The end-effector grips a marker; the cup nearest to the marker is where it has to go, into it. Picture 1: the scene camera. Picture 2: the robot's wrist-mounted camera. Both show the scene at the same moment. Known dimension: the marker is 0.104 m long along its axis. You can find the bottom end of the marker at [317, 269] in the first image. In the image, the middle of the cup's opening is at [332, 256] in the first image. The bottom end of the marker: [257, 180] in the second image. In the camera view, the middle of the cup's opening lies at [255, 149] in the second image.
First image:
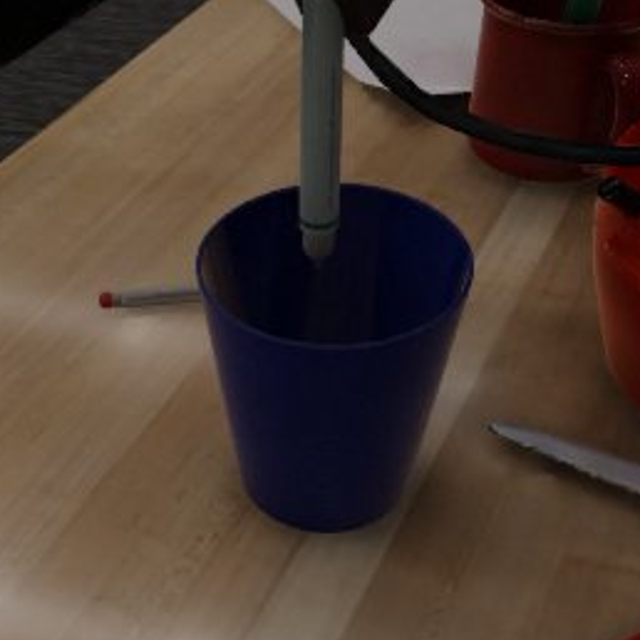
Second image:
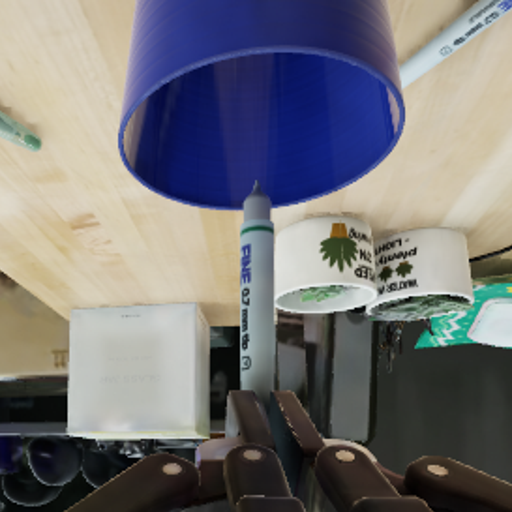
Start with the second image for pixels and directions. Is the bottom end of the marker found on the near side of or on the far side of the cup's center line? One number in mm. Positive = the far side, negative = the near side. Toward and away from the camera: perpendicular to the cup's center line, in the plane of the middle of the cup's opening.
12
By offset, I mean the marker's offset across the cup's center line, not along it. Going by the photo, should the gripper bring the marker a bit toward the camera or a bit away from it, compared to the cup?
A bit toward the camera, 12 mm.
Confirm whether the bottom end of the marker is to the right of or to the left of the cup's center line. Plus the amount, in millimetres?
1 mm right
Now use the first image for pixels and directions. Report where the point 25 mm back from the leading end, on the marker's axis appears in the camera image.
[319, 193]
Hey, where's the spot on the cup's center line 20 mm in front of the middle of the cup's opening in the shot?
[335, 198]
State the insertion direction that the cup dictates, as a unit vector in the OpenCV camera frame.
[0.07, 0.70, 0.71]
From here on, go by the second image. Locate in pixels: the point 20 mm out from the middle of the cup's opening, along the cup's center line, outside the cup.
[255, 214]
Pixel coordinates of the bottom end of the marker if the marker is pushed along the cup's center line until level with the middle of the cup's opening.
[257, 169]
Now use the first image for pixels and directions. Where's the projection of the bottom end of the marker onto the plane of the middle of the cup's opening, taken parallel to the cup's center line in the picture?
[317, 279]
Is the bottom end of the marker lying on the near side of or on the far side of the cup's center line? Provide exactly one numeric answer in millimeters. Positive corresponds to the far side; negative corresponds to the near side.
-11
